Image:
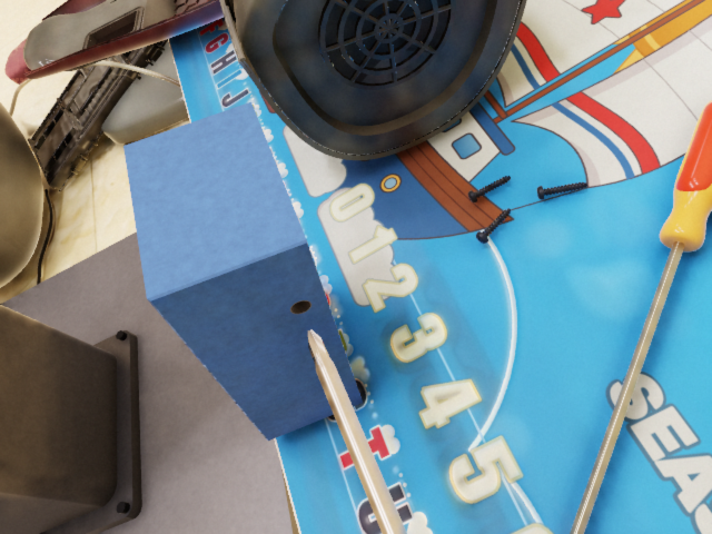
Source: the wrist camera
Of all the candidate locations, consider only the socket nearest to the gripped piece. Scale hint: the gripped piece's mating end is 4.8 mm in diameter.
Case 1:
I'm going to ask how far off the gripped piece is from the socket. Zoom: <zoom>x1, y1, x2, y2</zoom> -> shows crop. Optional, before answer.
<zoom>240, 240, 470, 470</zoom>
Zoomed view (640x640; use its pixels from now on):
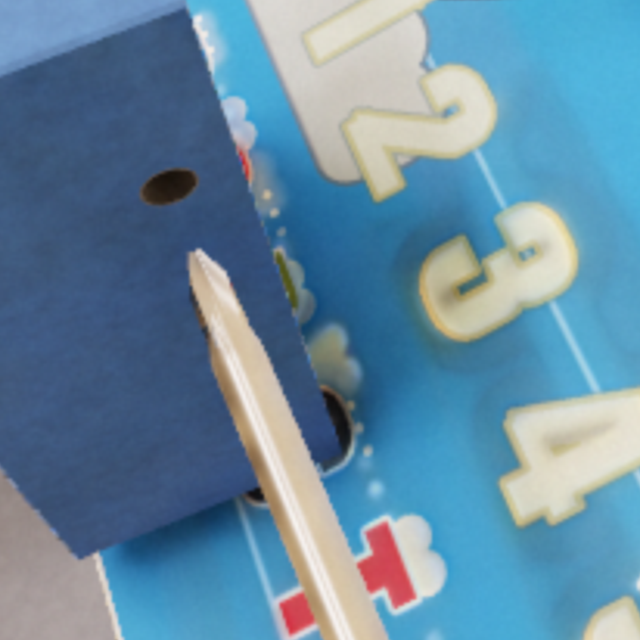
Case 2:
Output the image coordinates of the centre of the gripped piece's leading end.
(193, 253)
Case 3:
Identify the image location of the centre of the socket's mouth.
(169, 187)
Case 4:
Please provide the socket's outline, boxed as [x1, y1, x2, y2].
[141, 169, 196, 204]
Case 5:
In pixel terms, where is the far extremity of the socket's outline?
(174, 201)
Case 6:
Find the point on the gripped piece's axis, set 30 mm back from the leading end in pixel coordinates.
(323, 564)
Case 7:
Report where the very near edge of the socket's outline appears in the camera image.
(163, 171)
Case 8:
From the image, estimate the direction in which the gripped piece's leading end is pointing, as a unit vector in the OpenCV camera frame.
[-0.39, -0.78, 0.50]
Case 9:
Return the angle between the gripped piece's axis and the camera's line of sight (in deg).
64.2 degrees
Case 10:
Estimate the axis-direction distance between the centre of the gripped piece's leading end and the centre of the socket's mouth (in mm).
10.5 mm
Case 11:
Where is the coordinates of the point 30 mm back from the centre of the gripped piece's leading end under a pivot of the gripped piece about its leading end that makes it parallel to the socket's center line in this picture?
(304, 561)
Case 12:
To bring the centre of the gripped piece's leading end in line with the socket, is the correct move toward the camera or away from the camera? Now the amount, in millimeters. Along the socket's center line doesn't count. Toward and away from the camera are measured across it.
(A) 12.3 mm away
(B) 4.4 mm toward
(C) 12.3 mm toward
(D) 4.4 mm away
D
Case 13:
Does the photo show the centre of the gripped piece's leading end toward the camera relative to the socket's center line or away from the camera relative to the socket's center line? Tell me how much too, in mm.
Toward, 4.4 mm
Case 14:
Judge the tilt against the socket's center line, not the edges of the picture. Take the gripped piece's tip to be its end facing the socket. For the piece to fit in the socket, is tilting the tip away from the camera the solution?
Yes
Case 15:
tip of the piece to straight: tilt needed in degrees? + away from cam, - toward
+5.3°
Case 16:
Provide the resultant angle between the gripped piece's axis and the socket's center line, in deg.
5.9 degrees
